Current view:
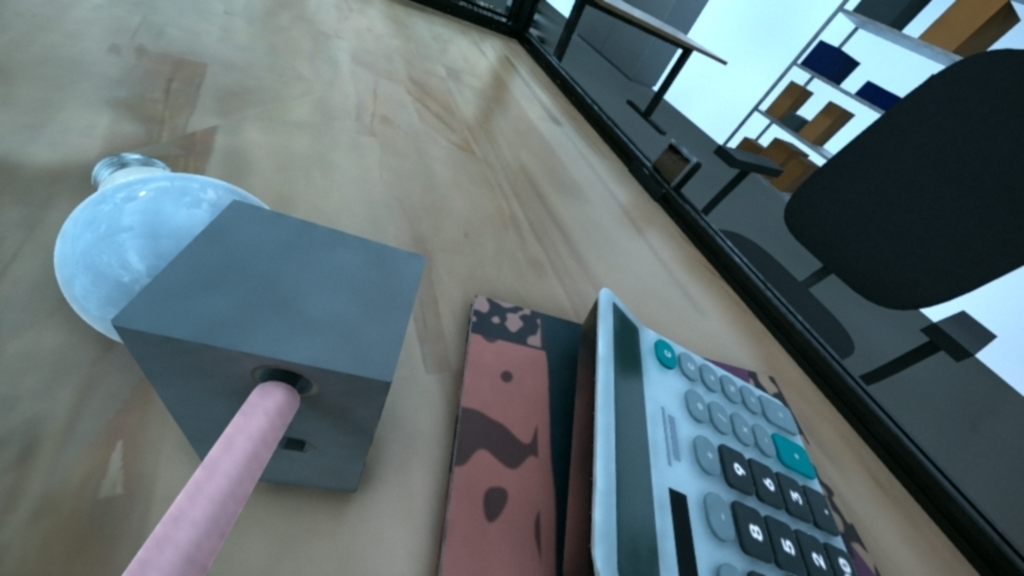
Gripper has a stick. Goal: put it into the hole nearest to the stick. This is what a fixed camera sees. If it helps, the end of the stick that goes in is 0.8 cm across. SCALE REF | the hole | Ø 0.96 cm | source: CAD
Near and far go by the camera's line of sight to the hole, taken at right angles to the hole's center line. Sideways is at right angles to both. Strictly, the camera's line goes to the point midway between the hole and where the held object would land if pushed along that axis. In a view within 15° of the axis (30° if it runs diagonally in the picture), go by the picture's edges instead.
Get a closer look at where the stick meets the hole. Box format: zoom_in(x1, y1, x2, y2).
zoom_in(90, 266, 400, 576)
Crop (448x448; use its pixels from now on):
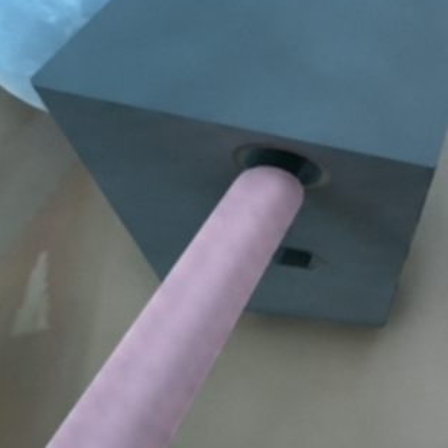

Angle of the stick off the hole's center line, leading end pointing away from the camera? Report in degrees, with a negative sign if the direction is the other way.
8

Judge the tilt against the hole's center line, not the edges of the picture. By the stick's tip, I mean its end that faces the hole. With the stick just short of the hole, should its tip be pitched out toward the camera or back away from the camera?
Out toward the camera

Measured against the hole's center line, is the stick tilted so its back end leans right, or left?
Left

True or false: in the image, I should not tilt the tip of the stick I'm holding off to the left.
False

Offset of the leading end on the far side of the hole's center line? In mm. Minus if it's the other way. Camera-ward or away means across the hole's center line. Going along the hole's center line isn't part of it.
0.4

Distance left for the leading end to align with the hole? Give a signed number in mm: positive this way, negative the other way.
0.0
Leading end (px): (276, 180)
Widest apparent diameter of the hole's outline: 84 px
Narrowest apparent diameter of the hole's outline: 33 px
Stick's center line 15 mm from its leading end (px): (202, 297)
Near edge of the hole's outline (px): (291, 151)
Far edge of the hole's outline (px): (276, 181)
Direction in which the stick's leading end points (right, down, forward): [0.01, -0.60, 0.80]
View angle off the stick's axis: 59°
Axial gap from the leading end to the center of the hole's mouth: 1.6 mm
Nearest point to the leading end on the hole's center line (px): (277, 178)
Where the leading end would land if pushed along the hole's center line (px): (282, 168)
